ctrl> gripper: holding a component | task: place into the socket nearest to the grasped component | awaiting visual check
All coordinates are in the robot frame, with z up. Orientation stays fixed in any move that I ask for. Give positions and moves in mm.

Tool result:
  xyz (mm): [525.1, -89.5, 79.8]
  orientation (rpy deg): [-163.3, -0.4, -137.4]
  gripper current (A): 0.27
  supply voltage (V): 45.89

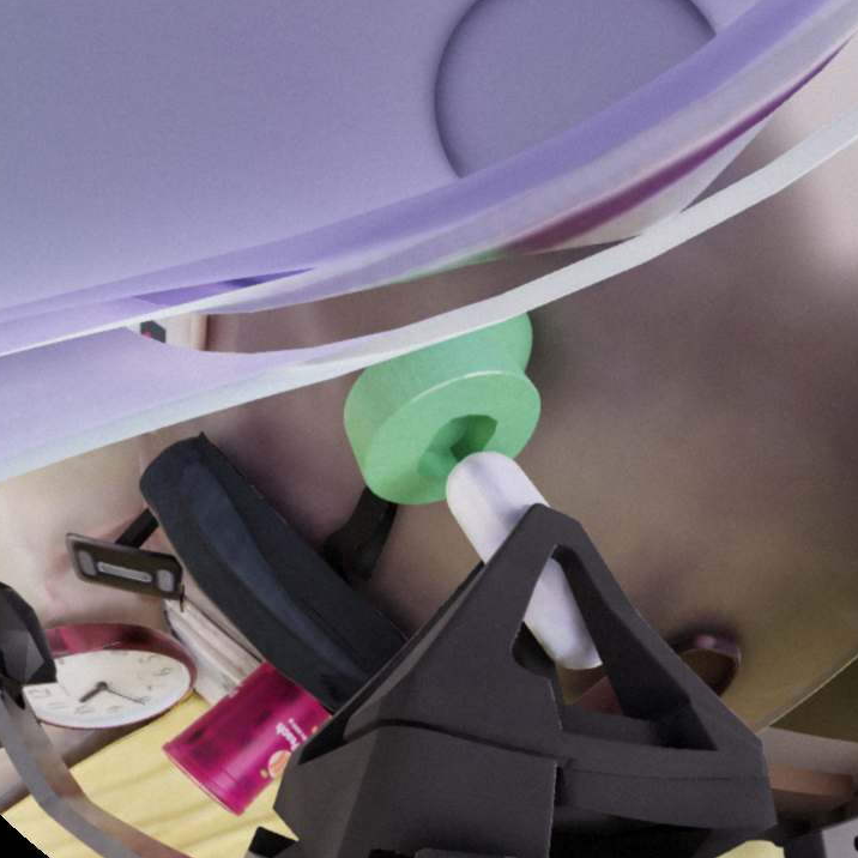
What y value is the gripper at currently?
-89.5 mm
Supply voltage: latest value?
45.89 V
